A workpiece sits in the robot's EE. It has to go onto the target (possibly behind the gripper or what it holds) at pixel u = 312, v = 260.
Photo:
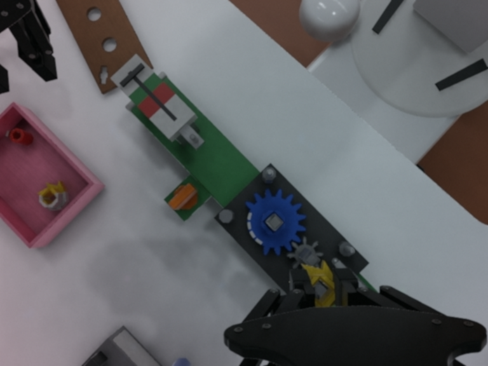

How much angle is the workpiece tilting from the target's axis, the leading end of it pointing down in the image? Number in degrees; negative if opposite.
3.6
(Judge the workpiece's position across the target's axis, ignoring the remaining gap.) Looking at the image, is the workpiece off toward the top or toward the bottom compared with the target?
It's off toward the bottom of the image.
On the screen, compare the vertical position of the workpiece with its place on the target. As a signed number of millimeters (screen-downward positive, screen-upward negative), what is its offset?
+12.1 mm
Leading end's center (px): (317, 288)
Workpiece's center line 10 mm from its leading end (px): (319, 290)
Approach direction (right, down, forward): [0.04, 0.09, 1.00]
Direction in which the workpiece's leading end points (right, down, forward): [0.04, 0.15, 0.99]
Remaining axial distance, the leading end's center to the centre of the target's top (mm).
Unclear when looking along the axis: roughly 11 to 36 mm. A side view would settle it.
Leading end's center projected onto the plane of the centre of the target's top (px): (310, 280)
